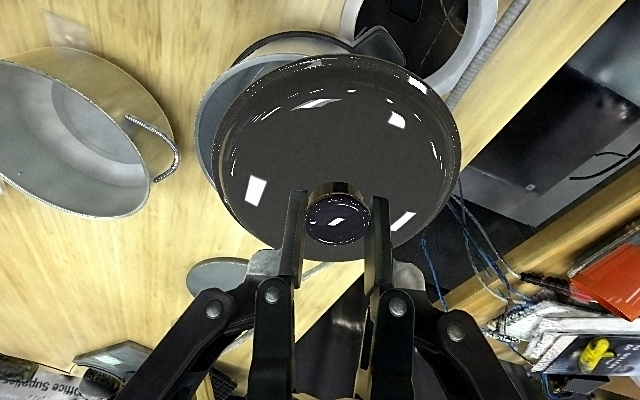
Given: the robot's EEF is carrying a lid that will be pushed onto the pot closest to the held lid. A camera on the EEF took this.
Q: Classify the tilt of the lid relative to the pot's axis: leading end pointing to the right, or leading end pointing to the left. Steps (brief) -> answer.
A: Leading end at (334, 184)
20 mm back along its center line: (336, 211)
If it were straight, that would be at (333, 211)
The difference has a component of 2.8 px to the right
At about 2.18 px/mm, that's 2.8 / 2.18 = 1.3 mm
Its back end leans asin(1.3 / 20) = 4° that way, so its leading end points to the left
Answer: Left
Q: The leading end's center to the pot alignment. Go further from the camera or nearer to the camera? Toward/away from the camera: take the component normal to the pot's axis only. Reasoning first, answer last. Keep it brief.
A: Leading end at (334, 184), pot at (296, 164)
Gap along the axis ≈ 27.6 mm
Pushed straight on, it lands at (336, 155)
Its miss has a component of 15.3 px nearer to the camera
Scale that way ≈ 1.41 px/mm
Offset = 15.3 / 1.41 = 10.9 mm
Answer: Further
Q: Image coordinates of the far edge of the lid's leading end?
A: (319, 256)
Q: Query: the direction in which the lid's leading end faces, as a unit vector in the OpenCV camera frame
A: [0.01, -0.66, 0.75]
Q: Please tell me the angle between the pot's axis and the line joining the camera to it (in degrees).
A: 35
